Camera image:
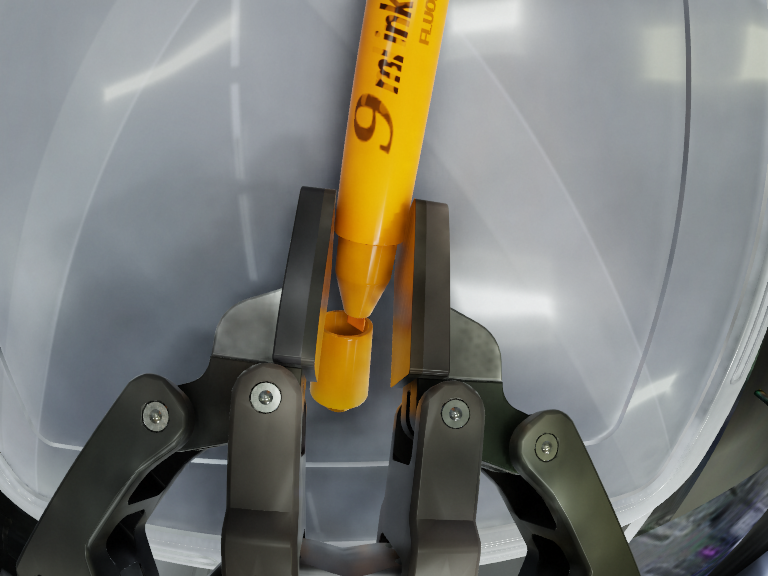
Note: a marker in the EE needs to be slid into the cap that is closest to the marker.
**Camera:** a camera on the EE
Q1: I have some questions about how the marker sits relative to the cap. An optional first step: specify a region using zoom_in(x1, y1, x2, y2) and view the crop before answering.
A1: zoom_in(220, 220, 400, 400)
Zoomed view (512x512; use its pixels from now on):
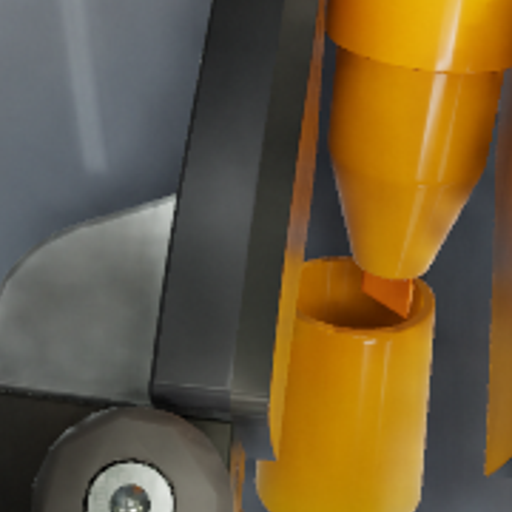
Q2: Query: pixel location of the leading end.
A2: [390, 310]
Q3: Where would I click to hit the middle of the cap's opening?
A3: [355, 293]
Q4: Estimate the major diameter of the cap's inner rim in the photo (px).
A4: 137 px
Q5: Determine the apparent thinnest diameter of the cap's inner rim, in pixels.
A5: 68 px
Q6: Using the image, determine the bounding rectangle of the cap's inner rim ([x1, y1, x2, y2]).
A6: [287, 260, 424, 329]
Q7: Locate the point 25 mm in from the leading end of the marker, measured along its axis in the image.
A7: [428, 54]
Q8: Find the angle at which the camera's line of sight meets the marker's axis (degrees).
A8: 59.5°
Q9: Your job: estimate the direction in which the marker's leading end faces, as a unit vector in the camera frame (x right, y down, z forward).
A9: [-0.16, 0.90, 0.40]
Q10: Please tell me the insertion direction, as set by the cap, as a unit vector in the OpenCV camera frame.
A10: [-0.13, 0.91, 0.40]
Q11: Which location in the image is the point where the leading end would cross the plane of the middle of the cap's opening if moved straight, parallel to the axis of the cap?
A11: [387, 330]
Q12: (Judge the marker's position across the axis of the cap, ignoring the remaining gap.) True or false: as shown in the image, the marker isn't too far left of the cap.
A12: True
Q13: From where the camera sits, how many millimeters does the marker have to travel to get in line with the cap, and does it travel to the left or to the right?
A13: 3.5 mm, to the left
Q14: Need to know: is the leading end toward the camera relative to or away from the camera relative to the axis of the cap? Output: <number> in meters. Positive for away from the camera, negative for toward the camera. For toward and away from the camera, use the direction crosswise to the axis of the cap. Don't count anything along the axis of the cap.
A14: -0.0065
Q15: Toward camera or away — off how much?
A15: 6.5 mm toward the camera.
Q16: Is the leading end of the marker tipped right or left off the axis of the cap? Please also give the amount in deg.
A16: Left, 1.6°
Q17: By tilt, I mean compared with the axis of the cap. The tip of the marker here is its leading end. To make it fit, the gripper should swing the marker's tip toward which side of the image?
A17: Right
